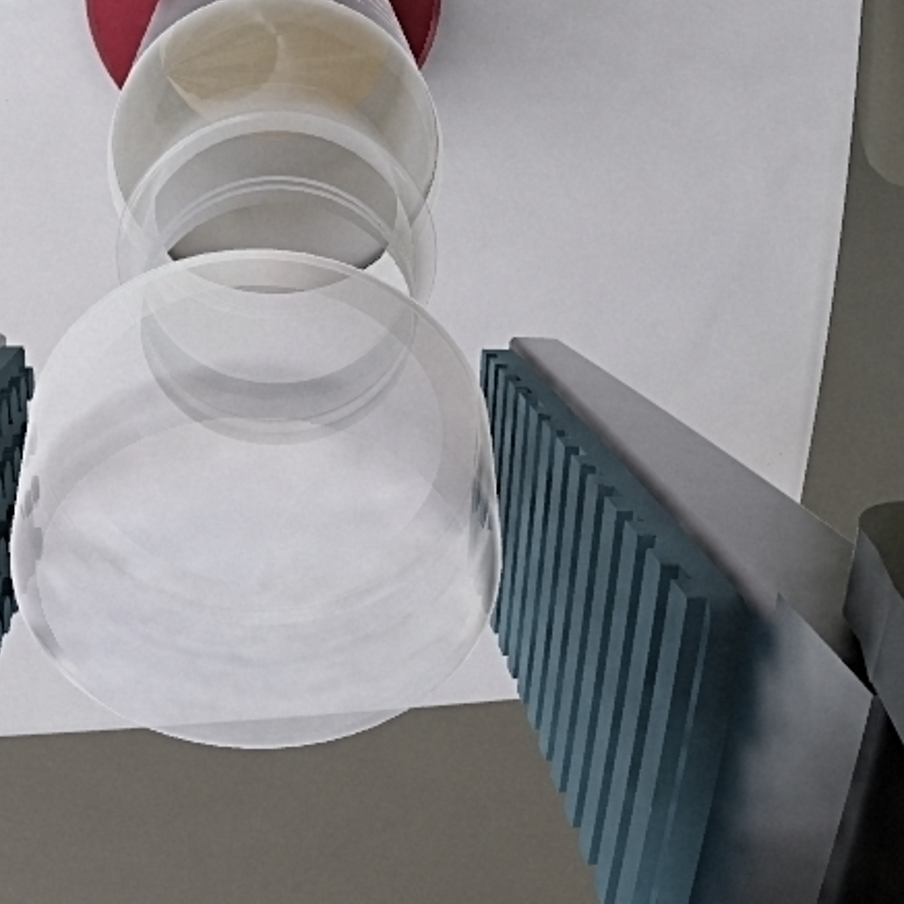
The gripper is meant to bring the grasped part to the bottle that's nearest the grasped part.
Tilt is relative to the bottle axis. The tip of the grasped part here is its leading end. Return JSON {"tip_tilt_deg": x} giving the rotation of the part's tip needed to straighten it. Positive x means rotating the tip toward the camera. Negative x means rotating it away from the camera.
{"tip_tilt_deg": -3}
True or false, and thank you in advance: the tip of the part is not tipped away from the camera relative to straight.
True
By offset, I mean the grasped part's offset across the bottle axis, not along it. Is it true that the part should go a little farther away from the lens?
Yes
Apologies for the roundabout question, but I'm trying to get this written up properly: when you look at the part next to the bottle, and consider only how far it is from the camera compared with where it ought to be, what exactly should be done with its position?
Move it farther from the camera
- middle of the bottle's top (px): (277, 318)
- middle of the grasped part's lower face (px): (258, 447)
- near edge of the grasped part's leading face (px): (257, 240)
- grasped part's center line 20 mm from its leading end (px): (254, 595)
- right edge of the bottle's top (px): (419, 320)
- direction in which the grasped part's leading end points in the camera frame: [0.01, -0.68, 0.73]
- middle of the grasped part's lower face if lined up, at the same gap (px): (279, 488)
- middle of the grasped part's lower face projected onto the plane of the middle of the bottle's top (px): (261, 284)
